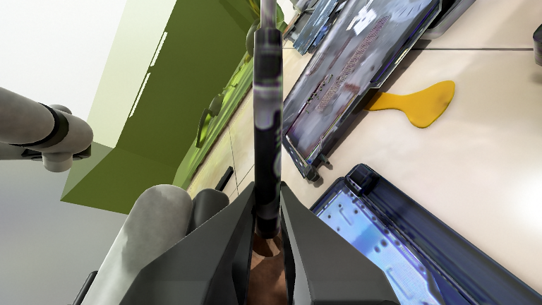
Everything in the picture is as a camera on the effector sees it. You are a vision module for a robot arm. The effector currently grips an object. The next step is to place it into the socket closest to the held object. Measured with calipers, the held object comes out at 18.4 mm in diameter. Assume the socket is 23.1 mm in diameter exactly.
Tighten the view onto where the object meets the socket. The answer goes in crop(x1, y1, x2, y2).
crop(180, 110, 330, 260)
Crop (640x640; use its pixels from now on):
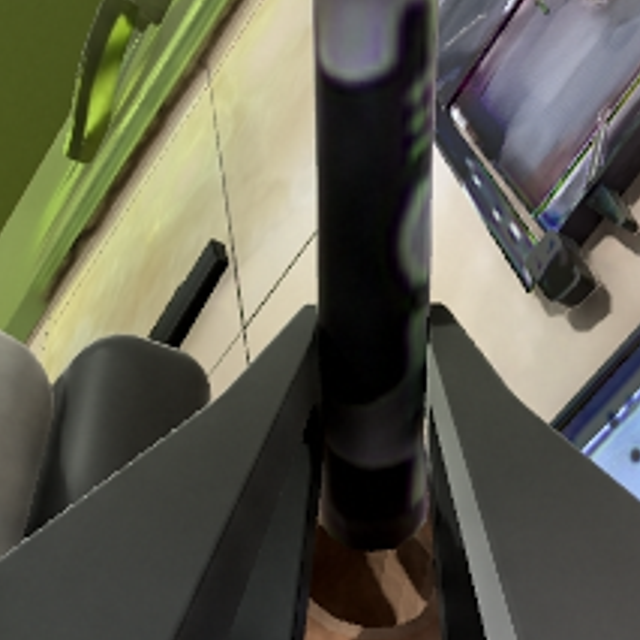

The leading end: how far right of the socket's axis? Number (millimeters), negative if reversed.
-0.9

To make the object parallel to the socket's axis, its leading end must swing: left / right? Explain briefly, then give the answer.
Leading end at [373, 509]
50 mm back along its center line: [373, 251]
If it were straight, that would be at [428, 234]
The difference has a component of 48.5 px left
At about 6.91 px/mm, that's 48.5 / 6.91 = 7.0 mm
Its back end leans asin(7.0 / 50) = 8° that way, so its leading end points right
Answer: Left

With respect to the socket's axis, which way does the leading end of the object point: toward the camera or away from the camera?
Away

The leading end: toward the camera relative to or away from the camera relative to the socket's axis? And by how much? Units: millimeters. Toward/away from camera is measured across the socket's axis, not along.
3.7 mm away

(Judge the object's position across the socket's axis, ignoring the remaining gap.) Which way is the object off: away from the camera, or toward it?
away

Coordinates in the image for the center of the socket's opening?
[367, 566]

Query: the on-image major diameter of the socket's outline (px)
141

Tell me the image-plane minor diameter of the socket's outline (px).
109

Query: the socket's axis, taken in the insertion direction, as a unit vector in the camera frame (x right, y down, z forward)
[-0.17, 0.94, 0.28]

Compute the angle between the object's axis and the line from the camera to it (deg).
41

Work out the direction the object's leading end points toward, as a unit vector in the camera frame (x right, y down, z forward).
[-0.01, 0.91, 0.42]

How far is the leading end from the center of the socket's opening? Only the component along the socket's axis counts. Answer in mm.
8.2 mm

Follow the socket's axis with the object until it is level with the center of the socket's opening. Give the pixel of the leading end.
[365, 549]
